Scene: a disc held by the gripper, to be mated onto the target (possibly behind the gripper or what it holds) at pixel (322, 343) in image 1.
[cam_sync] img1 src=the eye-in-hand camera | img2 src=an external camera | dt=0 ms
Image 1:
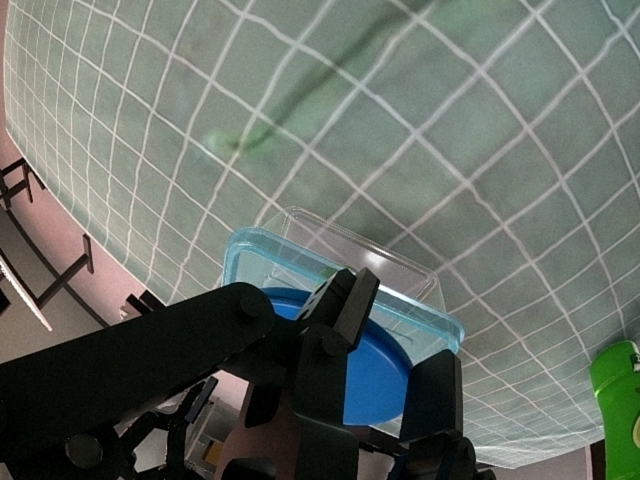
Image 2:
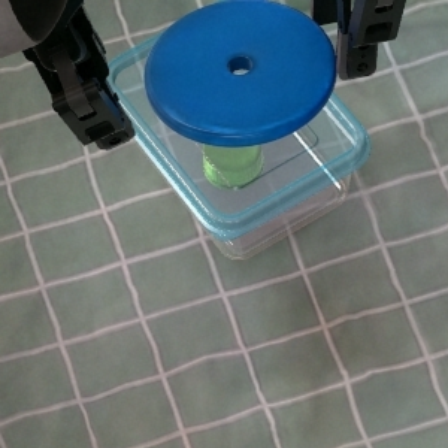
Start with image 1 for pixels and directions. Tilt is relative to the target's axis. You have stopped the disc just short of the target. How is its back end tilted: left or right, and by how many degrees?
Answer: Left, 6°
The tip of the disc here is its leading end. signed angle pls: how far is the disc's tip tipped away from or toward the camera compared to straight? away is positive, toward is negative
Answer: +4°
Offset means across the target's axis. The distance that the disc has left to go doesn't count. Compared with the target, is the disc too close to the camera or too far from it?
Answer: Too close
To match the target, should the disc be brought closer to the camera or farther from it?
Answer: Farther
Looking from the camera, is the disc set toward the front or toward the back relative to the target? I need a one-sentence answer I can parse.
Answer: It is set toward the front.
